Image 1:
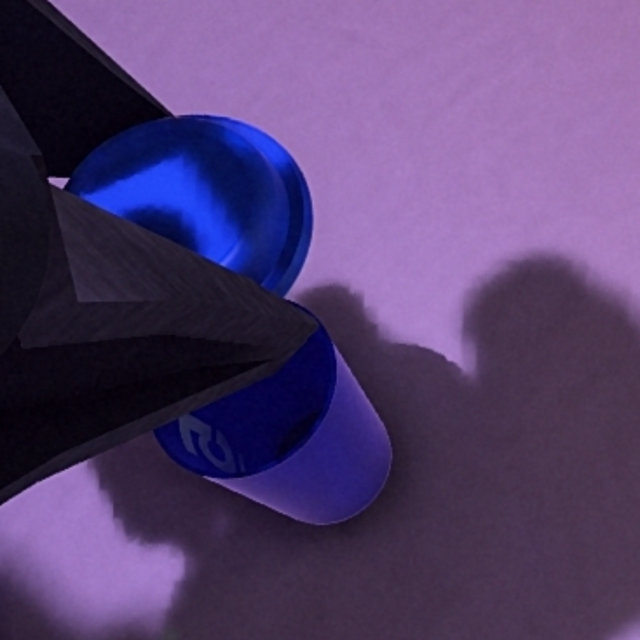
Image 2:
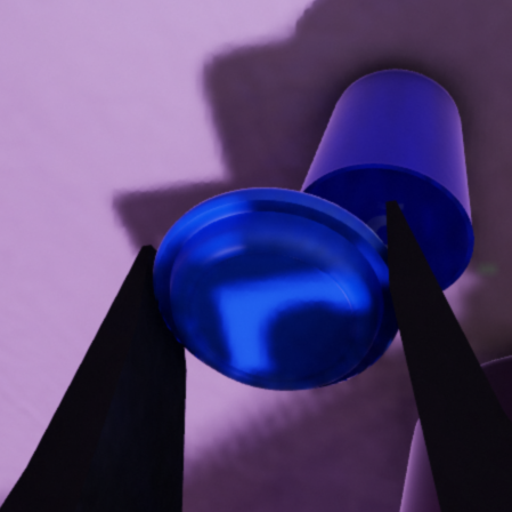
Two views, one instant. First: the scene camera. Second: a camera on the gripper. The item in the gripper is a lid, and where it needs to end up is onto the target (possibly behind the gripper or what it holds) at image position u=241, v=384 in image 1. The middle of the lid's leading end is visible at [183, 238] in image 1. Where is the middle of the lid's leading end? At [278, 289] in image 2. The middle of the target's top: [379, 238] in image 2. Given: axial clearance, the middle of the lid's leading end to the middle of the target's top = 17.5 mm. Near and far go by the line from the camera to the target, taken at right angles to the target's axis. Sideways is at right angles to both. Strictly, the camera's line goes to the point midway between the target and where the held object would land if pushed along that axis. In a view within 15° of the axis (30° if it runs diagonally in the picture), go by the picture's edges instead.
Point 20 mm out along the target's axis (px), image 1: [169, 320]
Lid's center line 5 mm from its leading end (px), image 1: [166, 217]
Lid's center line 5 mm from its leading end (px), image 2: [273, 310]
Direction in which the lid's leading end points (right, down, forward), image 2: [0.15, -0.55, 0.82]
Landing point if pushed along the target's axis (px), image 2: [296, 216]
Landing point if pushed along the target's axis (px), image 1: [242, 302]
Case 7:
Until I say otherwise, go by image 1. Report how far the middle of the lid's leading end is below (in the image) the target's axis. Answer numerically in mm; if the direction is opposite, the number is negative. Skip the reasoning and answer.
-9
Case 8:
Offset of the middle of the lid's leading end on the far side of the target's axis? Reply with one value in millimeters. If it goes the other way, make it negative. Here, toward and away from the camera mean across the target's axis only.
11
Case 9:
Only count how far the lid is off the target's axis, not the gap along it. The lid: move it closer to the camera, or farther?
Closer
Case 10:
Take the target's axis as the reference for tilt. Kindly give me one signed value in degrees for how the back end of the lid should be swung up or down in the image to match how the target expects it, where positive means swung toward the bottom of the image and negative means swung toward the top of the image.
+3°
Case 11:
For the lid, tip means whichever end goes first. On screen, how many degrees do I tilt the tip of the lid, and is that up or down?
3°, up
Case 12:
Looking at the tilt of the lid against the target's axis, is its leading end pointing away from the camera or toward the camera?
Away
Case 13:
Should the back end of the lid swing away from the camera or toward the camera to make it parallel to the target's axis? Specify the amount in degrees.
Away, 4 degrees
